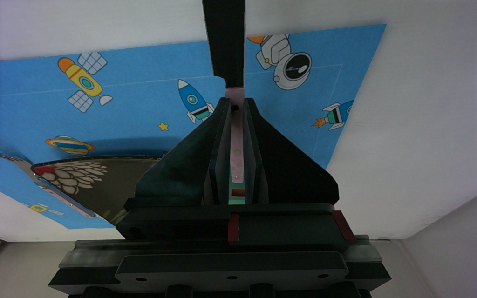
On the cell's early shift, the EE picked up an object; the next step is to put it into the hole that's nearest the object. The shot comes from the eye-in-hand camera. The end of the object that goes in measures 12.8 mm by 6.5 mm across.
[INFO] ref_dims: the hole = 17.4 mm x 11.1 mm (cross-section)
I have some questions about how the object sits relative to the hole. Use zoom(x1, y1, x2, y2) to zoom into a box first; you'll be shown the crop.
zoom(210, 150, 310, 250)
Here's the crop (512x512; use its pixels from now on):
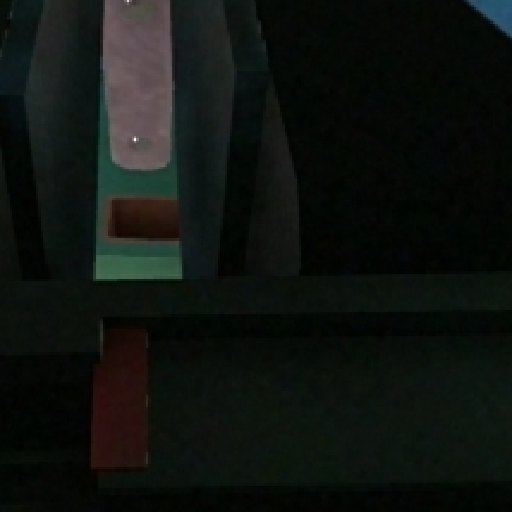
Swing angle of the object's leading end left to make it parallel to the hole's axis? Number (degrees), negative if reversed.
-0.2
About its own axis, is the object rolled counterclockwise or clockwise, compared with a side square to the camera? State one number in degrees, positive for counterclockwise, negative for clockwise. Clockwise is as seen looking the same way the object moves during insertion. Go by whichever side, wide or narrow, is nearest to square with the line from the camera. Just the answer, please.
-3.8
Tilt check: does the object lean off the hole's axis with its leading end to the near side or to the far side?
Far side
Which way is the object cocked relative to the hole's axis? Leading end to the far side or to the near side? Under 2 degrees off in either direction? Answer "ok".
Far side
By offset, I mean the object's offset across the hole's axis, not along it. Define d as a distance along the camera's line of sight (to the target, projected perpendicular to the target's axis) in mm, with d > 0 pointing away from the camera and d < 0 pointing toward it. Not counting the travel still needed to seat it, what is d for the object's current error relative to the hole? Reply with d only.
1.6
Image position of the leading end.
(141, 158)
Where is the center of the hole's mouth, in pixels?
(145, 218)
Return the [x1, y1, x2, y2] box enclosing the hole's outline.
[107, 197, 182, 240]
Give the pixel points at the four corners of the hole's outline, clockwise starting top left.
(111, 197), (182, 200), (181, 240), (107, 238)
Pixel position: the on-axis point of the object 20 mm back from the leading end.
(140, 111)
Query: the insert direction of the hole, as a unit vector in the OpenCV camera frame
[0.02, 0.73, 0.68]
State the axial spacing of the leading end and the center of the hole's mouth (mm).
21.9
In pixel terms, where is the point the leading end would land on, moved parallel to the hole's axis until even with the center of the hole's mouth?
(144, 213)
